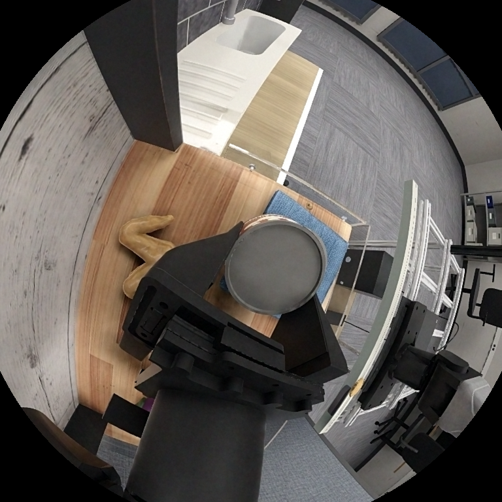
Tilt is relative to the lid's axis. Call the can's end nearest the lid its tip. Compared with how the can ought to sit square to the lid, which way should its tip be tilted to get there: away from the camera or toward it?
Toward it
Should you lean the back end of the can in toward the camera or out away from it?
away
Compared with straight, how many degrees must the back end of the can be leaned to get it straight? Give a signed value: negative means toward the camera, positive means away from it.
+9°
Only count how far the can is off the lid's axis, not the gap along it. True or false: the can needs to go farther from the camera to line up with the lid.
True
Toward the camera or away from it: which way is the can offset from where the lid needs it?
Toward
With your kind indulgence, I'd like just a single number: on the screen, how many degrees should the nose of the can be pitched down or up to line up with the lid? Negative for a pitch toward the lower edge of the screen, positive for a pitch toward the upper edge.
-18°
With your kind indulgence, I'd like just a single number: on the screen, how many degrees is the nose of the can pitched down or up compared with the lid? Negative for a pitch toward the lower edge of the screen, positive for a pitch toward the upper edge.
+18°
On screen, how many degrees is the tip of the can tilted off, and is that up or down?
18°, up
